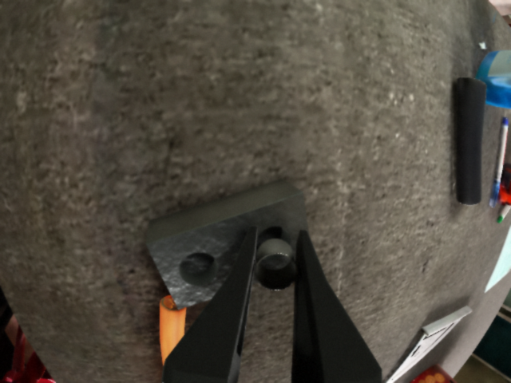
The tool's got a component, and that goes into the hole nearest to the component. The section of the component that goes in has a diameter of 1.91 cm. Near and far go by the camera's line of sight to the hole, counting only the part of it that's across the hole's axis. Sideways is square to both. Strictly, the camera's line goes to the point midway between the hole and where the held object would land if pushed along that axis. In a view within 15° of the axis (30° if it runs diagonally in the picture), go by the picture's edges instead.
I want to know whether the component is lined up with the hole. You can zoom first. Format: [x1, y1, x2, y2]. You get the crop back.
[240, 220, 340, 320]
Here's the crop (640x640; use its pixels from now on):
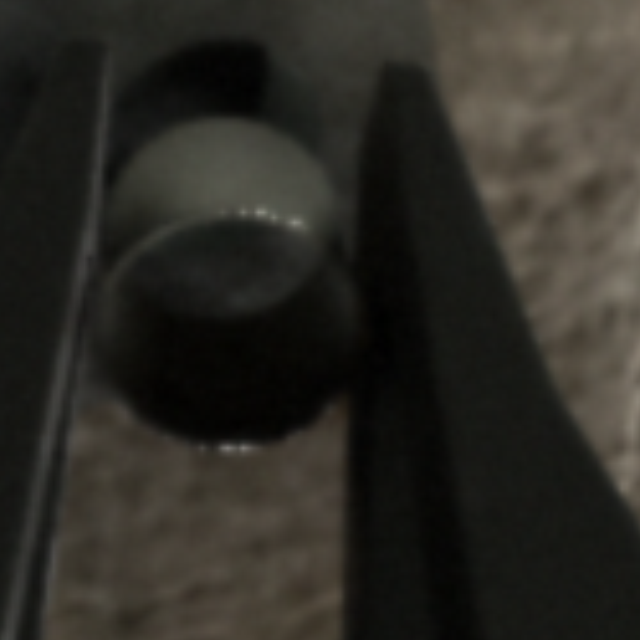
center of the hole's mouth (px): x=208, y=152
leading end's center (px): x=221, y=222
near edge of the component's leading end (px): x=162, y=132
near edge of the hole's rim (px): x=146, y=68
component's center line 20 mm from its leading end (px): x=229, y=331
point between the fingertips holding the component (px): x=241, y=85
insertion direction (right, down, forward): [-0.30, -0.29, 0.91]
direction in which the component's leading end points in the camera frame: [0.04, -0.17, 0.98]
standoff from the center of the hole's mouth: 4 mm
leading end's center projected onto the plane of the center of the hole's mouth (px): x=205, y=201
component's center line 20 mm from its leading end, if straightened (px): x=318, y=353
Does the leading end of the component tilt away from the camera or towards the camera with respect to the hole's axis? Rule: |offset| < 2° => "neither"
away
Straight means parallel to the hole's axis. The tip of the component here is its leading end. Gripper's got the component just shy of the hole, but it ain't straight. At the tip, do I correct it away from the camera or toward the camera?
Toward
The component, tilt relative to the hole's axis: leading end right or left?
right
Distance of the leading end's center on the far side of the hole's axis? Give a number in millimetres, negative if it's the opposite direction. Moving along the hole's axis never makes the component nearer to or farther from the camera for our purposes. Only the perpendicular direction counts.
+4
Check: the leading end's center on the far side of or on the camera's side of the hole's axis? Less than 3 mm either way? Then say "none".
far side
